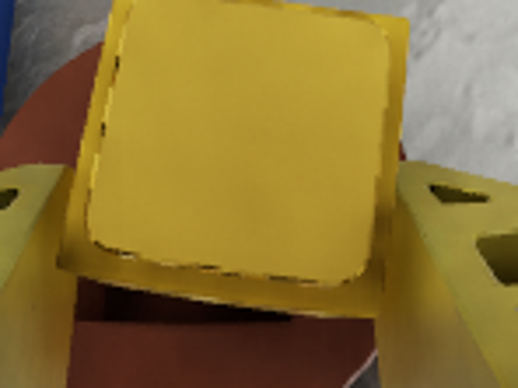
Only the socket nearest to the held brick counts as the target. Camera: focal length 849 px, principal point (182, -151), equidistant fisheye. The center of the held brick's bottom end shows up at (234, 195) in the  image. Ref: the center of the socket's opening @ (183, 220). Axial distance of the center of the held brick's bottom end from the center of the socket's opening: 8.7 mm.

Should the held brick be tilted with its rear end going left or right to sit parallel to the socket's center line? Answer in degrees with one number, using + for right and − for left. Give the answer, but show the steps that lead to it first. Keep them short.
Leading end at (234, 195)
30 mm back along its center line: (240, 158)
If it were straight, that would be at (191, 132)
The difference has a component of 47.2 px right
At about 9.04 px/mm, that's 47.2 / 9.04 = 5.2 mm
Its rear end leans asin(5.2 / 30) = 10° that way, so its leading end points left
Answer: -10
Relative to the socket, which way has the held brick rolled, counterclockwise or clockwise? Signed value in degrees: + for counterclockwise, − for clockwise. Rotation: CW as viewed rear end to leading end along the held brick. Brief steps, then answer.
Across its leading end, its midline runs from (124, 177) to (344, 209)
Matched to the socket, that would run from (122, 194) to (345, 191)
So it's rolled about 10° clockwise
Answer: -10
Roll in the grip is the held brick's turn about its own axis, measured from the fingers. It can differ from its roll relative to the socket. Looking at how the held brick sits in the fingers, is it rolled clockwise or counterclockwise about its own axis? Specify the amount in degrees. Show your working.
Across its leading end, its midline runs from (124, 177) to (344, 209)
Square in the fingers, that would run from (122, 194) to (345, 192)
So it's rolled about 9° clockwise
Answer: clockwise, 9 deg
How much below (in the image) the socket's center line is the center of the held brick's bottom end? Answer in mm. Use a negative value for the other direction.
-1.4
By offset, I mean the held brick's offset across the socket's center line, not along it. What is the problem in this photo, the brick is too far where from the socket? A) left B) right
B
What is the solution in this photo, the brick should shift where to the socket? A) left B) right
A
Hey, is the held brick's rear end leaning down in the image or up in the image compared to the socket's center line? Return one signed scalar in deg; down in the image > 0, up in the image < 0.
6
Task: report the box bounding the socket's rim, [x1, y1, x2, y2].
[75, 115, 292, 321]
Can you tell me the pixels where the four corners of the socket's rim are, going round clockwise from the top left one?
(87, 125), (287, 115), (292, 321), (75, 321)
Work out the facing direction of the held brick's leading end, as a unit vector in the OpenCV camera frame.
[0.04, 0.52, 0.85]
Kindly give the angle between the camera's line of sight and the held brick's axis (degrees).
8 deg
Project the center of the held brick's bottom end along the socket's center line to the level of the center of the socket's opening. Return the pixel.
(243, 208)
